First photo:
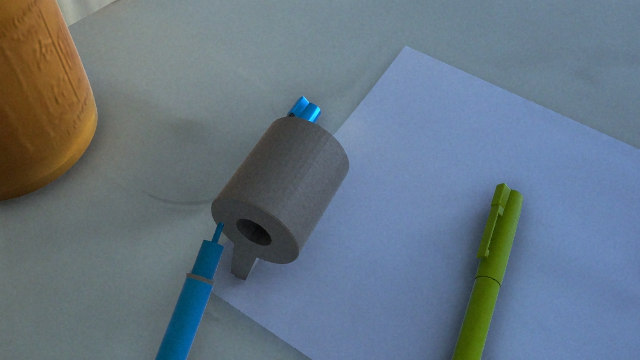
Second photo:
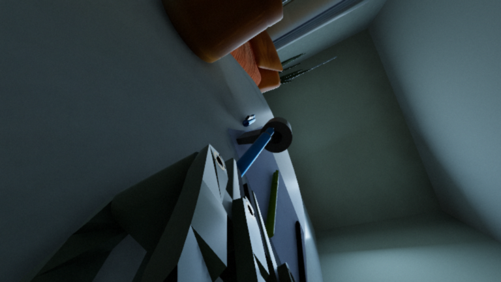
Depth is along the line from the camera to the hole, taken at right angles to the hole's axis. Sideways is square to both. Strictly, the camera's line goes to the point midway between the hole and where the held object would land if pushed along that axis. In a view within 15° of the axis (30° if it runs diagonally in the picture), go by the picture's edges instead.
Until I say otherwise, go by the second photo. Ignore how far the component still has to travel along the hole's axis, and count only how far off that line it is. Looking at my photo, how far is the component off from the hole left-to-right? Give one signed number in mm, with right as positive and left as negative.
-3.2 mm
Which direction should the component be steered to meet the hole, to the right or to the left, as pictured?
It should be steered to the right.
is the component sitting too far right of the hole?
no
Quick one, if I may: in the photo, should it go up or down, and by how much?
Down, 12.7 mm
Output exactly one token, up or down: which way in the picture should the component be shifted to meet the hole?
down
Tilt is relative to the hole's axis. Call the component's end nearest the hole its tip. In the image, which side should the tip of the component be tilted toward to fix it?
Left
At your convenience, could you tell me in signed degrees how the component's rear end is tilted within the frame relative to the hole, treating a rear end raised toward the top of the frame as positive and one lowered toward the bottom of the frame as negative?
-15°
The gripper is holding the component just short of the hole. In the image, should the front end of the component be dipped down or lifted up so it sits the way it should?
down
